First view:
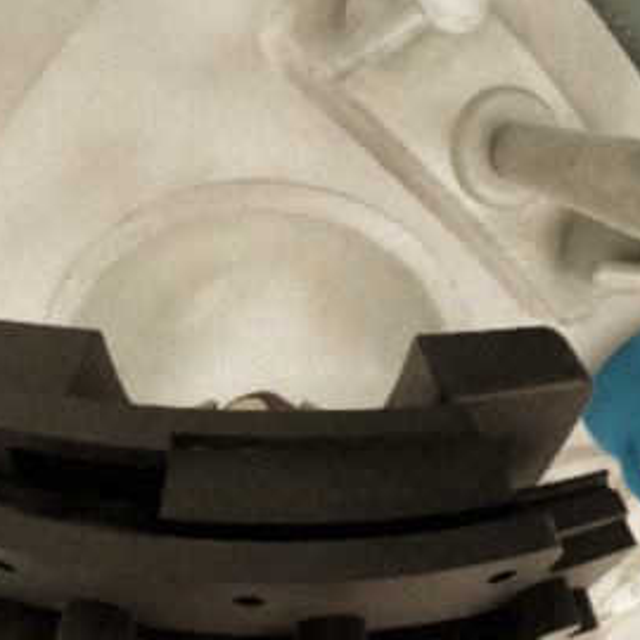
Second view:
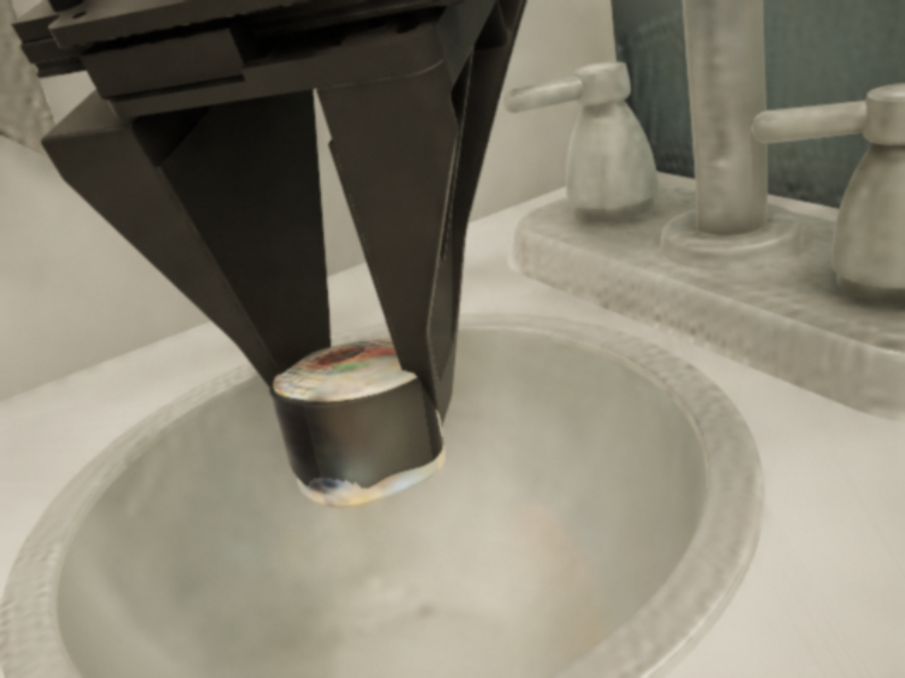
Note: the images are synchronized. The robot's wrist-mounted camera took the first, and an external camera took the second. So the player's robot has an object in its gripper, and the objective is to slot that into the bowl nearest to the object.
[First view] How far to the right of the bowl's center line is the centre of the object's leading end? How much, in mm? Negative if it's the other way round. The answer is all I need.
1.7

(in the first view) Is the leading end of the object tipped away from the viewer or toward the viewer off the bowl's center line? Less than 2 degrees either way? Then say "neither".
Away

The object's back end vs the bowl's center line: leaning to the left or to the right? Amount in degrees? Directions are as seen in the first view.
Left, 0.6 degrees

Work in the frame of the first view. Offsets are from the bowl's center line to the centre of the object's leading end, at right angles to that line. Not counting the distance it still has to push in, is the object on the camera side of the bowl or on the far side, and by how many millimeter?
On the far side, 6.8 mm.

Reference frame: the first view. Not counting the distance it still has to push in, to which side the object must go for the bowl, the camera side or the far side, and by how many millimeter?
To the camera side, 6.8 mm.
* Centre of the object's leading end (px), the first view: (262, 429)
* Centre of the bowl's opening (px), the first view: (257, 407)
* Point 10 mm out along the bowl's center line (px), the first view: (257, 424)
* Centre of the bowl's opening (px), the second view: (377, 471)
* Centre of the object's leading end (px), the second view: (370, 472)
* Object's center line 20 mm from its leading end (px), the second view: (353, 384)
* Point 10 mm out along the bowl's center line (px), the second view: (368, 433)
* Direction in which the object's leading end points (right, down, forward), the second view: [0.14, 0.94, 0.30]
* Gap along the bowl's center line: 4.8 mm
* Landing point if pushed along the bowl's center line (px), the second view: (374, 490)
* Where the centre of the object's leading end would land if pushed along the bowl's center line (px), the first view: (262, 421)
